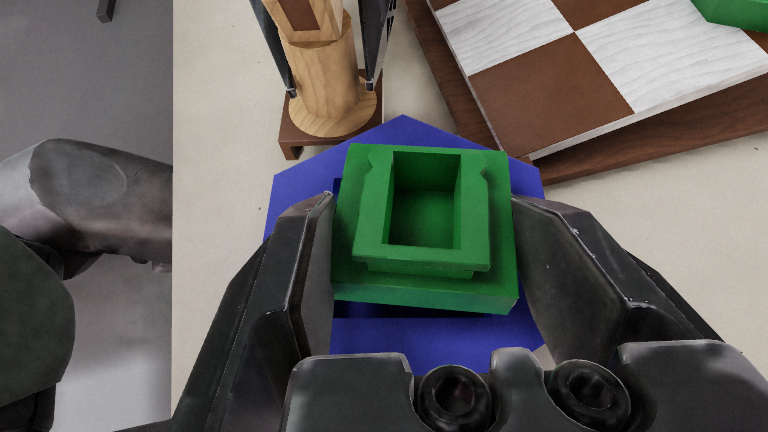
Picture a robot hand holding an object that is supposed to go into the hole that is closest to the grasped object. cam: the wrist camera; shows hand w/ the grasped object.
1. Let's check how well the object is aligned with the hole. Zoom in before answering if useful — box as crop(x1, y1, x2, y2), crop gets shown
crop(250, 62, 620, 432)
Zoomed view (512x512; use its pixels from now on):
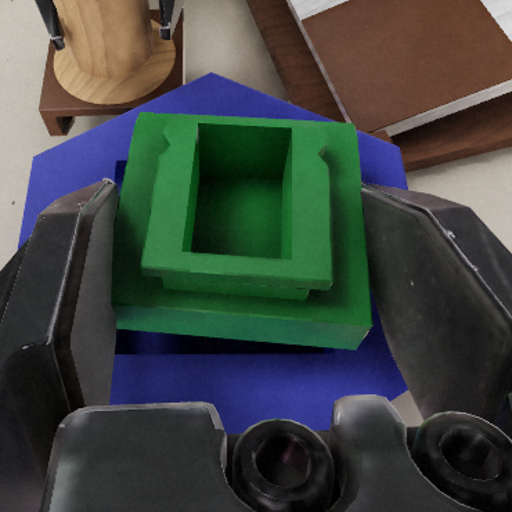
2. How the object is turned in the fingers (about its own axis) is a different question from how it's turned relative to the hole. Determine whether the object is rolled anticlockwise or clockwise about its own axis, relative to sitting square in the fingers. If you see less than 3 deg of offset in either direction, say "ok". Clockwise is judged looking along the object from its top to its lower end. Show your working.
Across its lower end, its midline runs from [128, 225] to [349, 241]
Square in the fingers, that would run from [126, 237] to [348, 228]
So it's rolled about 8° clockwise
=> clockwise
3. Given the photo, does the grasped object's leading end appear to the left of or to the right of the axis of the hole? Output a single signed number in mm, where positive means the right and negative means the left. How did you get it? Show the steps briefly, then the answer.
Lower end at [237, 232], hole at [214, 246]
Gap along the axis ≈ 6.5 mm
Pushed straight in, it lands at [236, 246]
Its miss has a component of 21.9 px to the right
Scale that way ≈ 4.68 px/mm
Offset = 21.9 / 4.68 = 4.7 mm
=> 4.7
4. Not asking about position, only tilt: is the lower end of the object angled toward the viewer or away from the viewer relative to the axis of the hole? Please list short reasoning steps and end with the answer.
If it were straight, the object would be seen about 26° from end-on
It's seen about 31° from end-on
Its top leans 31 - 26 = 5° away from the viewer, so its lower end points toward the viewer
=> toward
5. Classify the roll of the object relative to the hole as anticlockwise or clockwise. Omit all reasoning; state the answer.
clockwise
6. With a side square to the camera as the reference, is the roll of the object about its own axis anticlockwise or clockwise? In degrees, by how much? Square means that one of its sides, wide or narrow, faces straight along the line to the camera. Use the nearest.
1 deg anticlockwise
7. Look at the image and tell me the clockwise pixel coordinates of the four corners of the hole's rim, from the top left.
[115, 160], [311, 155], [335, 353], [99, 354]
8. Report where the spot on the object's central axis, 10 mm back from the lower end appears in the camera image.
[239, 205]
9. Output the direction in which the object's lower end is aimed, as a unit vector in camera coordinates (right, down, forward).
[0.04, 0.54, 0.84]
